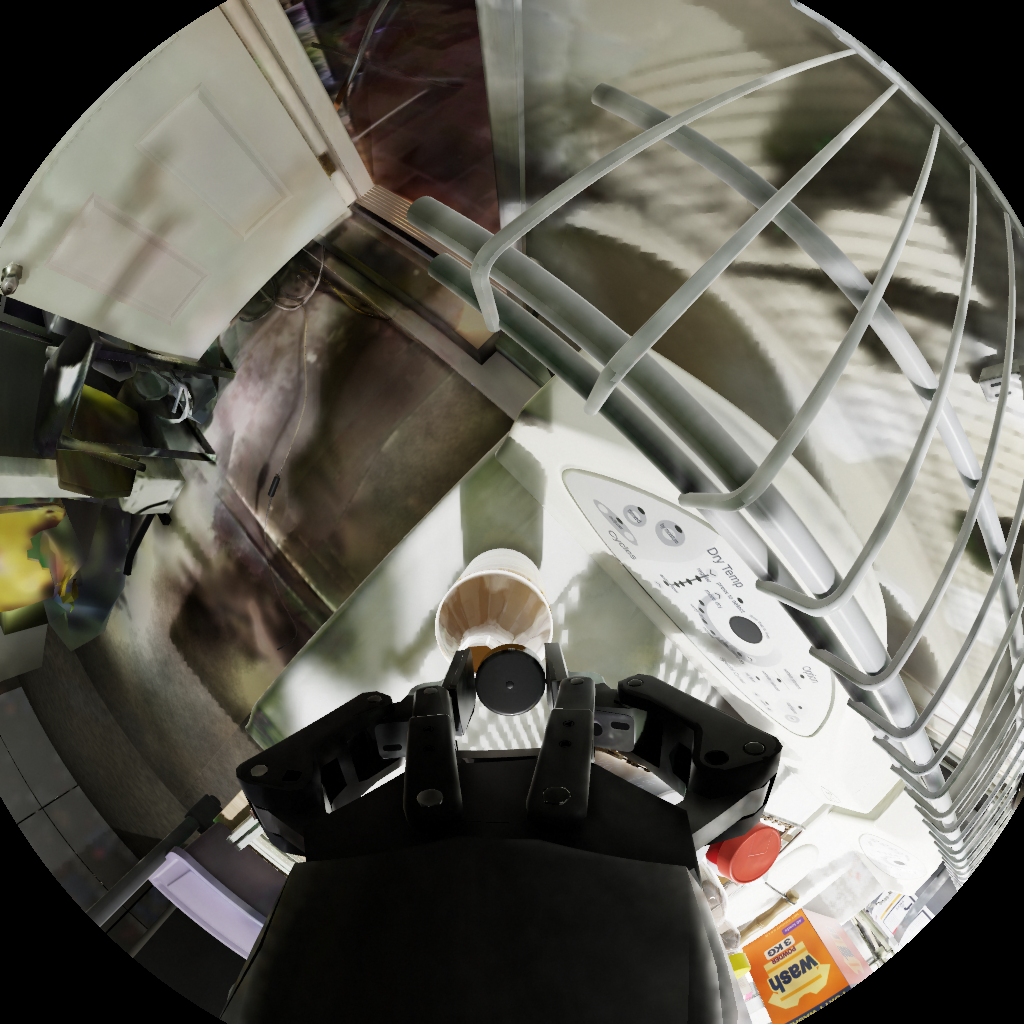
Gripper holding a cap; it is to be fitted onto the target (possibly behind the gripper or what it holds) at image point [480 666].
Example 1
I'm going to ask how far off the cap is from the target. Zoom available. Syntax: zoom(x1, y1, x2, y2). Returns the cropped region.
zoom(430, 570, 650, 790)
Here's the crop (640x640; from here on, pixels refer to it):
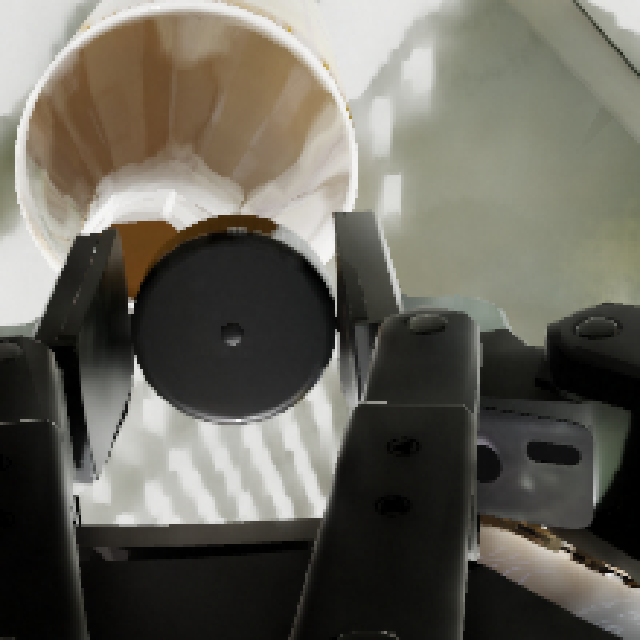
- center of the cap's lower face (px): (235, 309)
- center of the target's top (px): (145, 282)
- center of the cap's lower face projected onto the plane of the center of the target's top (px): (236, 301)
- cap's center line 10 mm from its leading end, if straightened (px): (233, 338)
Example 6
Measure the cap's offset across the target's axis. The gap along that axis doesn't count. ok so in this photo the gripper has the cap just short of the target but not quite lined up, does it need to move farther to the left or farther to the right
farther to the left
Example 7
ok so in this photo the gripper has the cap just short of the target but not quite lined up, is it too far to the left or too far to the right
too far to the right
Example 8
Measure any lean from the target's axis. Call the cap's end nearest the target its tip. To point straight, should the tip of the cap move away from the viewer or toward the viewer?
toward
